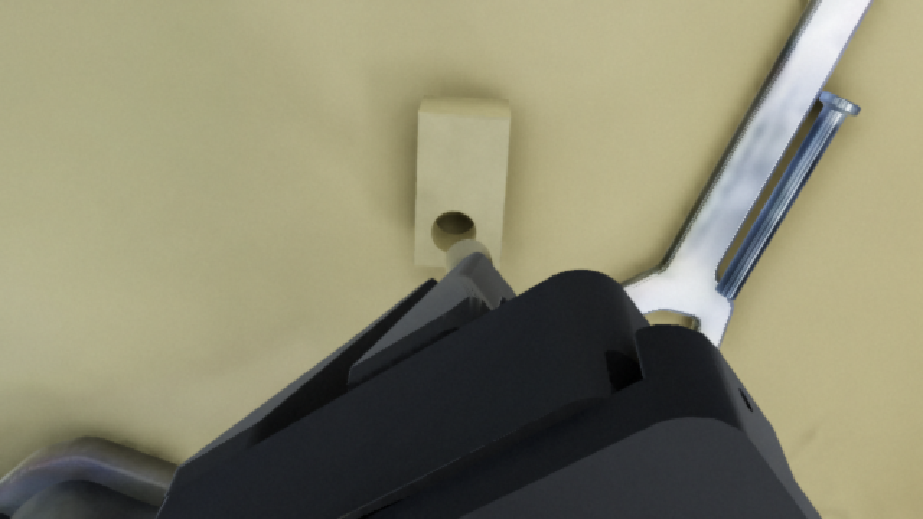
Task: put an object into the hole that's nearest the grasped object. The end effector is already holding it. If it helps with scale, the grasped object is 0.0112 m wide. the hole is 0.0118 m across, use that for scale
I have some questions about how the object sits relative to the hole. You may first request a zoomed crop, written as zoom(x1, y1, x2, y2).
zoom(400, 160, 550, 310)
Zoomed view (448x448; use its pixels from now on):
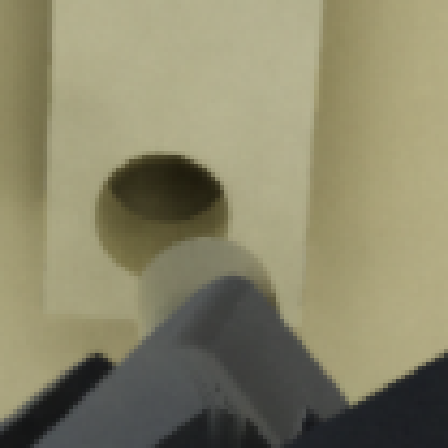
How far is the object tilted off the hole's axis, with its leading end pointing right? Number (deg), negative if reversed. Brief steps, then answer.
Leading end at (203,298)
10 mm back along its center line: (214,356)
If it were straight, that would be at (201,347)
The difference has a component of 13.4 px right
At about 13.08 px/mm, that's 13.4 / 13.08 = 1.0 mm
Its back end leans asin(1.0 / 10) = 6° that way, so its leading end points left
So: -6
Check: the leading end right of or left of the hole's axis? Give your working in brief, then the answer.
Leading end at (203,298), hole at (162,217)
Gap along the axis ≈ 18.8 mm
Pushed straight in, it lands at (207,218)
Its miss has a component of 44.7 px right
Scale that way ≈ 11.49 px/mm
Offset = 44.7 / 11.49 = 3.9 mm
So: right
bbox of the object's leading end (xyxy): [134, 235, 272, 360]
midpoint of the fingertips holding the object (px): (207,382)
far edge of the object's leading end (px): (199,360)
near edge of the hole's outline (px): (166,153)
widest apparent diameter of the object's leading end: 139 px
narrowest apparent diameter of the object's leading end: 124 px
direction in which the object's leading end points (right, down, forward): [-0.08, -0.44, 0.89]
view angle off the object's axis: 27 degrees
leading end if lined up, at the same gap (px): (155,298)
